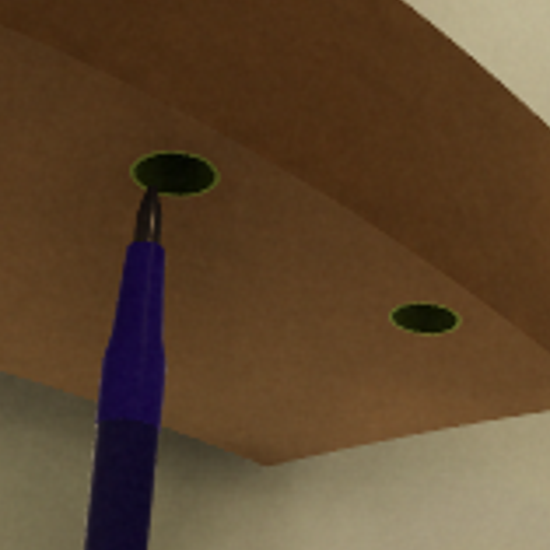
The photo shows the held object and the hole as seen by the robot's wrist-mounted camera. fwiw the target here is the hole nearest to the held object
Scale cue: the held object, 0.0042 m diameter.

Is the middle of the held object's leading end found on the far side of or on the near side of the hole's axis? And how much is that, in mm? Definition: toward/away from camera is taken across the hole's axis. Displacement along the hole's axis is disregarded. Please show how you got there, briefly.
Leading end at x=152, y=187, hole at x=174, y=174
Gap along the axis ≈ 2.7 mm
Pushed straight in, it lands at x=154, y=158
Its miss has a component of 14.8 px to the near side
Scale that way ≈ 7.34 px/mm
Offset = 14.8 / 7.34 = 2.0 mm
Answer: 2.0 mm to the near side
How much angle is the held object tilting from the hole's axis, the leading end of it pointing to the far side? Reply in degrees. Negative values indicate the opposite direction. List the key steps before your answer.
If it were straight, the held object would be seen about 57° from end-on
It's seen about 57° from end-on
Its rear end leans 57 - 57 = 0°
Answer: 0
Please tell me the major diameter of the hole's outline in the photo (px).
82
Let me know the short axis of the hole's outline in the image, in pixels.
41
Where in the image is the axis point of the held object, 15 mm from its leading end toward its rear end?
x=133, y=369
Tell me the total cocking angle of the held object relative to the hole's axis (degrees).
1
